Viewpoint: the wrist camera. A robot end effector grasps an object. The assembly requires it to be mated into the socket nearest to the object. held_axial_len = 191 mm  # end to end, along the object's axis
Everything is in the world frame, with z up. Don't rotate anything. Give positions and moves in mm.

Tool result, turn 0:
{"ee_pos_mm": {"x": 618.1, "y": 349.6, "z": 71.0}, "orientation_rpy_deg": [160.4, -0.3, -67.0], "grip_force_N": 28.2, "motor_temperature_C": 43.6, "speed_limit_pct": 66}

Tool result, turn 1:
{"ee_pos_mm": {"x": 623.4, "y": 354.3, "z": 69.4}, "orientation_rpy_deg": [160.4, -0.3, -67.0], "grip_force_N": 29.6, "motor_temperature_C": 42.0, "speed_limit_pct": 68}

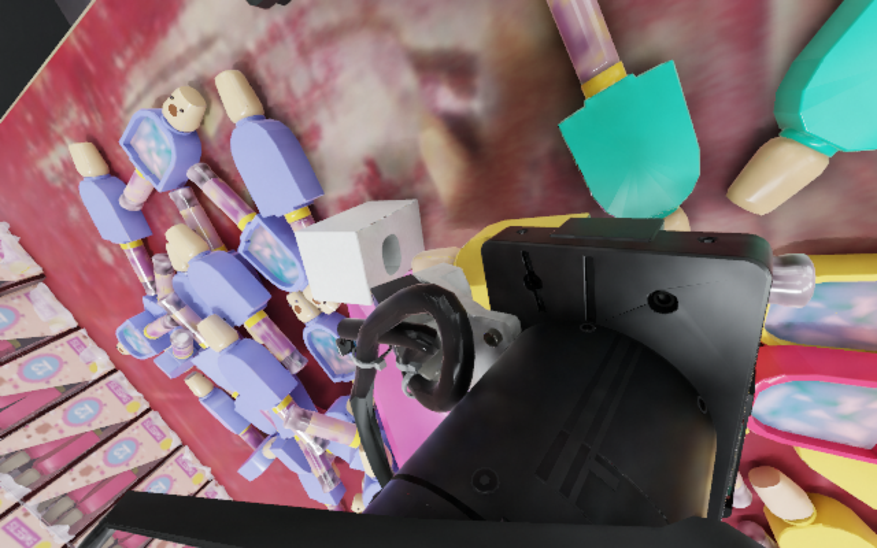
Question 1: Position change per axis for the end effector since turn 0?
{"x": 5.3, "y": 4.7, "z": -1.6}

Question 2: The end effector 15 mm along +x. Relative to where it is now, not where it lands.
{"x": 15.0, "y": 0.0, "z": 0.0}
